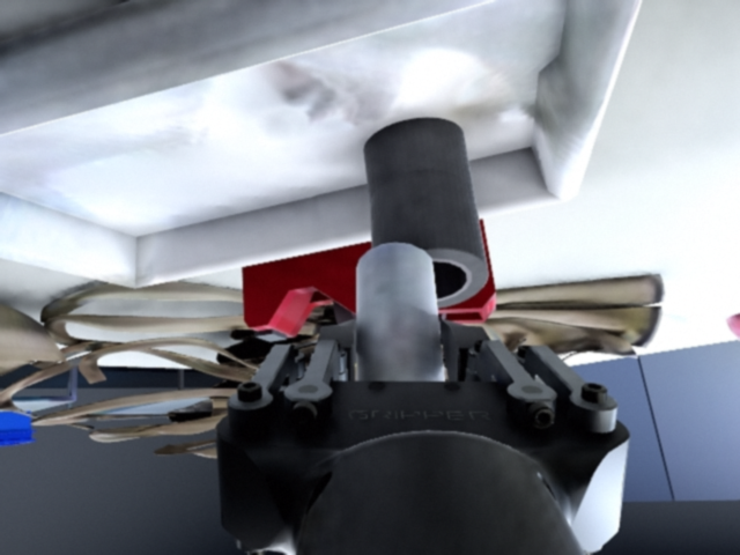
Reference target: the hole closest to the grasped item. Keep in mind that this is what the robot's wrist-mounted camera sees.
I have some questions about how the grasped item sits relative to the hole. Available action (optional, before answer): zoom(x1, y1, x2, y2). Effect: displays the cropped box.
zoom(210, 120, 500, 410)
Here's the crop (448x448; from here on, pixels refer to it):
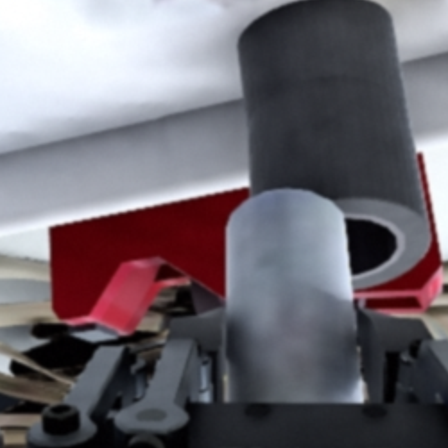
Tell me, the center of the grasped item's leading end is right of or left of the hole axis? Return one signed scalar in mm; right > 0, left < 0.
-16.6
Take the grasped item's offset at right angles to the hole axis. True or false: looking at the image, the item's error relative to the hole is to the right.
False
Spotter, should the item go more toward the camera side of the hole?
No
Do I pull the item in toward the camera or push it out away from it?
Push it out away from the camera, 23.0 mm.
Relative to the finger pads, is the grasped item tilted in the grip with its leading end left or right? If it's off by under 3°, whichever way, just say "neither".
neither
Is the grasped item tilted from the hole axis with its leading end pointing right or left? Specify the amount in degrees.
1° right
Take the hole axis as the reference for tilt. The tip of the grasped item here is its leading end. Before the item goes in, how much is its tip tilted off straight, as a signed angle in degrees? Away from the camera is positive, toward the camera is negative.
+3°
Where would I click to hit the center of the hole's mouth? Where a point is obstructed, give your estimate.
(341, 249)
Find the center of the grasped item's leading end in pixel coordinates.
(285, 221)
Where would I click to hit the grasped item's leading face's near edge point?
(280, 185)
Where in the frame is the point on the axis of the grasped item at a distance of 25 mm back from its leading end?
(289, 291)
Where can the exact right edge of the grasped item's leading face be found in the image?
(342, 216)
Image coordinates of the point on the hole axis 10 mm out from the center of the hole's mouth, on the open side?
(344, 275)
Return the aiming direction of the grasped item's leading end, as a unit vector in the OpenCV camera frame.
[-0.01, -0.81, 0.58]
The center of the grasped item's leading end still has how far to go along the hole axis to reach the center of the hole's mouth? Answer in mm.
2.4 mm
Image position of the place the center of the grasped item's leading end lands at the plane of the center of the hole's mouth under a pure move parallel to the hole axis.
(285, 214)
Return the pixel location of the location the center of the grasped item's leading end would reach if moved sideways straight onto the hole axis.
(341, 255)
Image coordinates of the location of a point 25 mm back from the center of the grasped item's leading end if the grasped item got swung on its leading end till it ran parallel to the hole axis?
(290, 293)
